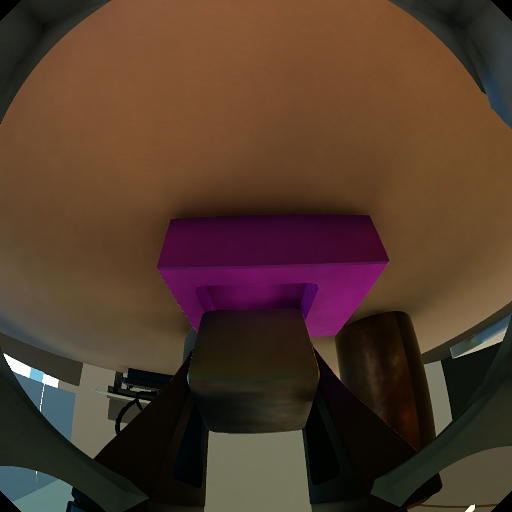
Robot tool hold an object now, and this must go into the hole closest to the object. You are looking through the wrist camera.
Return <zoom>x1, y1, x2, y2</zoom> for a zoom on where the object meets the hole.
<zoom>120, 230, 340, 450</zoom>
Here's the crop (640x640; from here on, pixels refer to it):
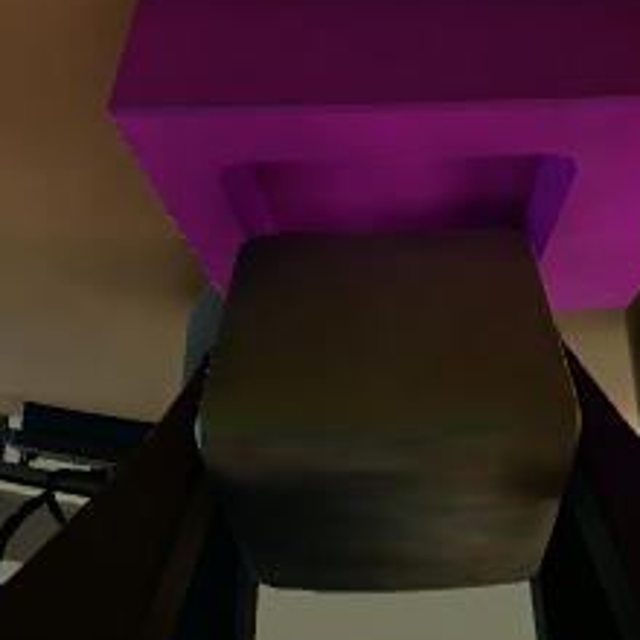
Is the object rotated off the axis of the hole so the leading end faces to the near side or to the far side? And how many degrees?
27° to the far side
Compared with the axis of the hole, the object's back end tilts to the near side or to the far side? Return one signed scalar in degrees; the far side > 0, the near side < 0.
-27
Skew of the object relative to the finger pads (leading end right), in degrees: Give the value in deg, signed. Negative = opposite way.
0
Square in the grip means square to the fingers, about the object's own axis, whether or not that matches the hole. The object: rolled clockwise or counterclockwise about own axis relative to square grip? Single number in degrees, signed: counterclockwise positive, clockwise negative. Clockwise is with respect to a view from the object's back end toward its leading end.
1
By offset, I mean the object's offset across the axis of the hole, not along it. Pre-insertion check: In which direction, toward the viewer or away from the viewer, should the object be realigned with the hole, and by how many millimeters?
Toward the viewer, 9.1 mm
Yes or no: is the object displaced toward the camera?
No
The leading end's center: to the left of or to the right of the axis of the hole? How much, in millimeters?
2.0 mm left
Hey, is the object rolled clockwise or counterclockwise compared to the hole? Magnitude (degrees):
0°
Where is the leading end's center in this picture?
[387, 327]
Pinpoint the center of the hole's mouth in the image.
[399, 239]
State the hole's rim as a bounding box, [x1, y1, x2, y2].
[210, 151, 584, 293]
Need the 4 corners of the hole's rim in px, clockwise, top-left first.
[210, 161], [584, 151], [528, 286], [272, 293]
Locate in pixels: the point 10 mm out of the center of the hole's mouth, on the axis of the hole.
[401, 304]
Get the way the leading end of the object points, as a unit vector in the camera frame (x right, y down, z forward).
[-0.02, -0.41, 0.91]
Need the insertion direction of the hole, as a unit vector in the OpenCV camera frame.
[-0.02, -0.79, 0.62]
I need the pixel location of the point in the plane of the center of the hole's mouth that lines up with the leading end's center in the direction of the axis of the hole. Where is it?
[386, 263]
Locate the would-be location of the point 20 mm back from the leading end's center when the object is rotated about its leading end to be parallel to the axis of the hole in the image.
[390, 459]
